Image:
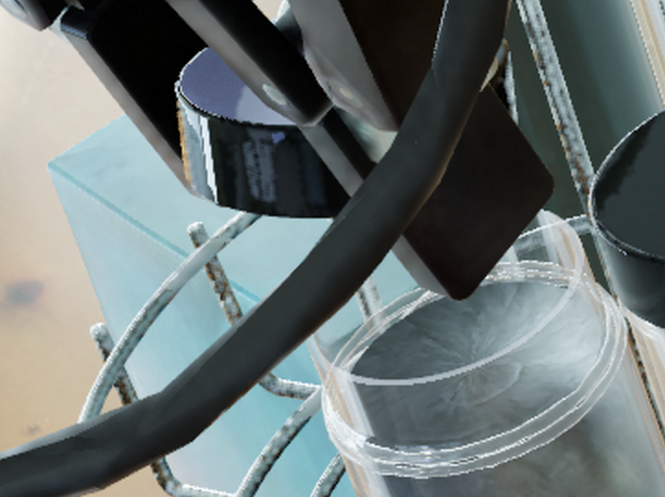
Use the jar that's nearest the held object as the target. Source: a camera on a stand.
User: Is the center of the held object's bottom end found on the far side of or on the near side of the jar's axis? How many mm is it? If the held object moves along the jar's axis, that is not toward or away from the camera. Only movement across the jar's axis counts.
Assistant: near side, 5.4 mm

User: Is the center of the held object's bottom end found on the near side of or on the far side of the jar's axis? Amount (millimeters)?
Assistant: near side, 5.4 mm

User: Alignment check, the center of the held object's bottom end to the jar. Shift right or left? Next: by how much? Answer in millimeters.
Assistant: right, 4.8 mm

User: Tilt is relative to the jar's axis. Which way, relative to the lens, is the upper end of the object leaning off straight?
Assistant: Away from the lens

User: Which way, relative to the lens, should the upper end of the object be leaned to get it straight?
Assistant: Toward the lens

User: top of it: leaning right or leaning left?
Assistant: right

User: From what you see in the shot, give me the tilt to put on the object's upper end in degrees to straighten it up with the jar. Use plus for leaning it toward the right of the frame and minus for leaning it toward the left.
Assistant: -13°
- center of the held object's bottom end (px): [351, 152]
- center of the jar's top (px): [443, 291]
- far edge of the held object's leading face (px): [324, 96]
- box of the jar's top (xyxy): [304, 202, 584, 384]
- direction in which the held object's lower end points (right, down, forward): [0.10, 0.91, 0.39]

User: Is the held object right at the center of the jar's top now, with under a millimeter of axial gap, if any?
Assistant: no
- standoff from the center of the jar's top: 29.1 mm
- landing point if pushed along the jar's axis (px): [418, 324]
